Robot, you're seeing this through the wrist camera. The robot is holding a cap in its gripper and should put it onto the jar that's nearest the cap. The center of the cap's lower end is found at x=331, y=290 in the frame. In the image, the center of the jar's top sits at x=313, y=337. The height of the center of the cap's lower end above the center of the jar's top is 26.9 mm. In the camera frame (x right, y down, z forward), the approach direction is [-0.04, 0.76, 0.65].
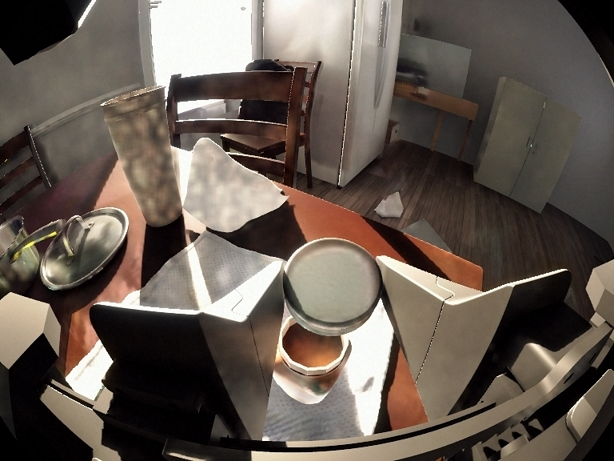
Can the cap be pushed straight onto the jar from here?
Not yet. Tilt the cap's tail end 11° away from the camera, pivoting on its leading end. Move the cap 4 mm left and 12 mm towards the camera. Then guide it straight on.

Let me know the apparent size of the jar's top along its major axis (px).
70

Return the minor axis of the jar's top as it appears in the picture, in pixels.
62

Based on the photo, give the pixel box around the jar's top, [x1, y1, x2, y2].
[278, 308, 348, 370]

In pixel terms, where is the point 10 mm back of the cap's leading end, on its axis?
x=333, y=280

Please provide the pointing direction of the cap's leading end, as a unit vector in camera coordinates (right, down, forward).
[0.01, 0.63, 0.78]
